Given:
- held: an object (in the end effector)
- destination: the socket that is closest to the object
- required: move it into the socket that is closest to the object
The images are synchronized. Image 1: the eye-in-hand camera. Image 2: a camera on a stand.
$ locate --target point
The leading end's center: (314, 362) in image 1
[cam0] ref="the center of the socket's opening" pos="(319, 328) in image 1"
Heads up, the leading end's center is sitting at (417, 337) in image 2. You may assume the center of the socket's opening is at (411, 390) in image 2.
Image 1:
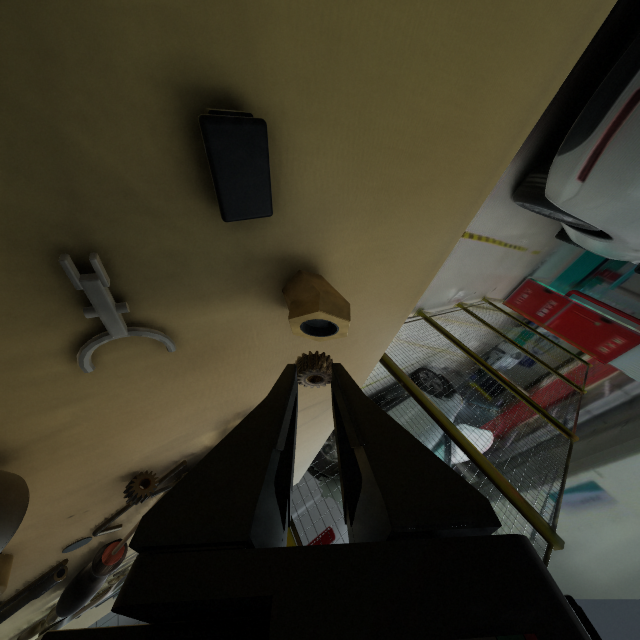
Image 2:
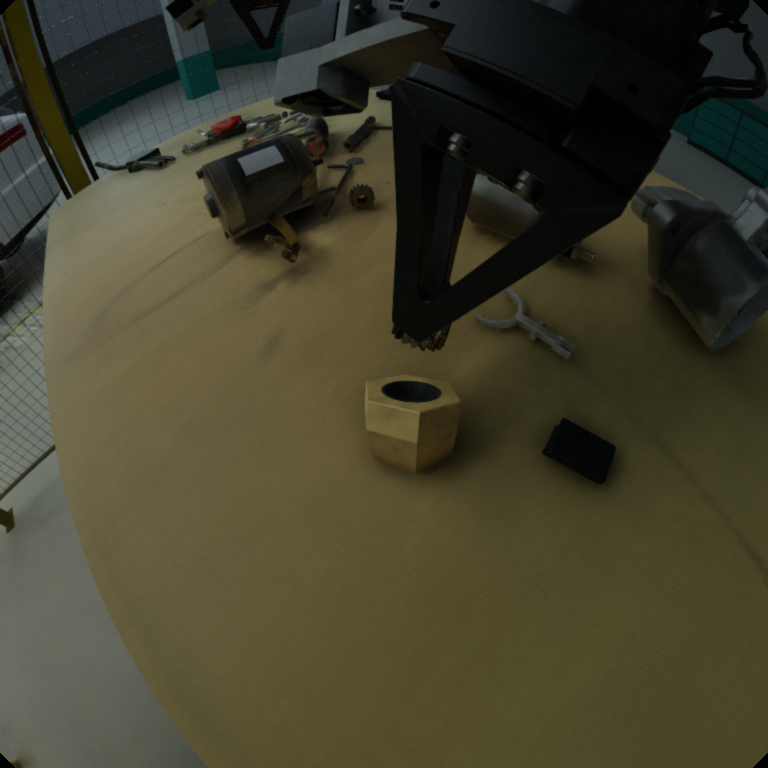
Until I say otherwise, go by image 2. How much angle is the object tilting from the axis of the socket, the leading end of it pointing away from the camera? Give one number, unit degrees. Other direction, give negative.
11
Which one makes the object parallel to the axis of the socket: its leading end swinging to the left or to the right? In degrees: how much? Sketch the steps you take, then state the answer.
Leading end at (417, 337)
10 mm back along its center line: (425, 314)
If it were straight, that would be at (419, 312)
The difference has a component of 5.8 px to the right
At about 2.67 px/mm, that's 5.8 / 2.67 = 2.2 mm
Its rear end leans asin(2.2 / 10) = 13° that way, so its leading end points to the left
Answer: 13° right
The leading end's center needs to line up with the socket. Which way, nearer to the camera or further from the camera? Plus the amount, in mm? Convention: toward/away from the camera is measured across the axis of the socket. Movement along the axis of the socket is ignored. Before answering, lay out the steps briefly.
Image 2: leading end at (417, 337), socket at (411, 390)
Image 1: leading end at (314, 362), socket at (319, 328)
Let g be the gap along the axis, d the offset away from image 2's camera, and s the offset to the right in image 2
s ≈ 1.1 mm
In image 2 it looks 20.4 mm out along the axis: 0.93 g + 0.36 d = 20.4
In image 1 it looks -1.8 mm across the axis (right is positive): -0.92 d - 0.39 s = -1.8
Solving: g = 21.4 mm, d = 1.5 mm
Answer: 1.5 mm nearer
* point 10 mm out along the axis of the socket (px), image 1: (318, 343)
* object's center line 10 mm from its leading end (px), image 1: (314, 378)
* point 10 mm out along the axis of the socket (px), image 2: (413, 366)
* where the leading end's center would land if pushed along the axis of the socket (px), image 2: (414, 389)
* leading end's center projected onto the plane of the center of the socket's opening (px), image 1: (316, 328)
